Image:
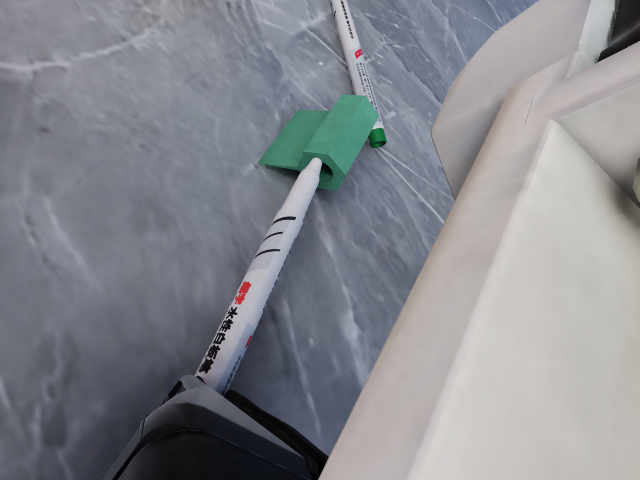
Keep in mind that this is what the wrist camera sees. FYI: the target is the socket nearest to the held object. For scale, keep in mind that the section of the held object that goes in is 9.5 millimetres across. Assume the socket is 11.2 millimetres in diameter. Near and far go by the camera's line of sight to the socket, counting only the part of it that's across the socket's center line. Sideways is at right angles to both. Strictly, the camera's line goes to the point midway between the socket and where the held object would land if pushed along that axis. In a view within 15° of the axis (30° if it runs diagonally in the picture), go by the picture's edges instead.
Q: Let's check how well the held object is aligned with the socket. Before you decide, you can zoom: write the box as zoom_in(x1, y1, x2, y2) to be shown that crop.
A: zoom_in(220, 120, 360, 260)
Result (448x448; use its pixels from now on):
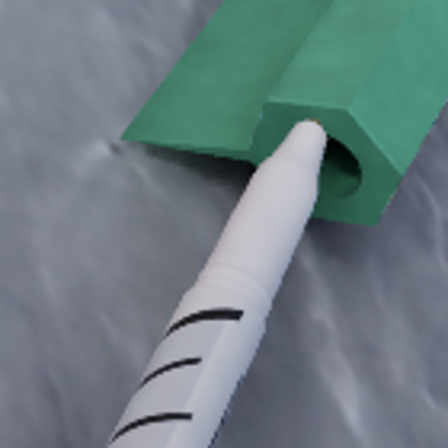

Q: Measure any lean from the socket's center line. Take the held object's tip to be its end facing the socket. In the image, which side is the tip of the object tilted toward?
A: Left

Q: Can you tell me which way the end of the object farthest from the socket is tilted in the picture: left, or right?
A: Right

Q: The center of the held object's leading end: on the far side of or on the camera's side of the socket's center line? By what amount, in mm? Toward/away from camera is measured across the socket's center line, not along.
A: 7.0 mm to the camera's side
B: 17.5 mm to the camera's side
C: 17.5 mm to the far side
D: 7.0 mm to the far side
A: A

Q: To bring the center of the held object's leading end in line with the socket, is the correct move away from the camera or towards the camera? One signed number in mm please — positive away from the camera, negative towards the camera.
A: 7.0
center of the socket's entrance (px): [321, 165]
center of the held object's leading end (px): [316, 120]
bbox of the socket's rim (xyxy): [282, 130, 362, 198]
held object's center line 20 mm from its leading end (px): [262, 235]
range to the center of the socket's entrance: 18.4 cm

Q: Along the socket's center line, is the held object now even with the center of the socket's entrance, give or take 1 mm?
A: yes
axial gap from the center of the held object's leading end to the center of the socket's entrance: 0.4 mm
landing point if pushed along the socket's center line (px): [318, 118]
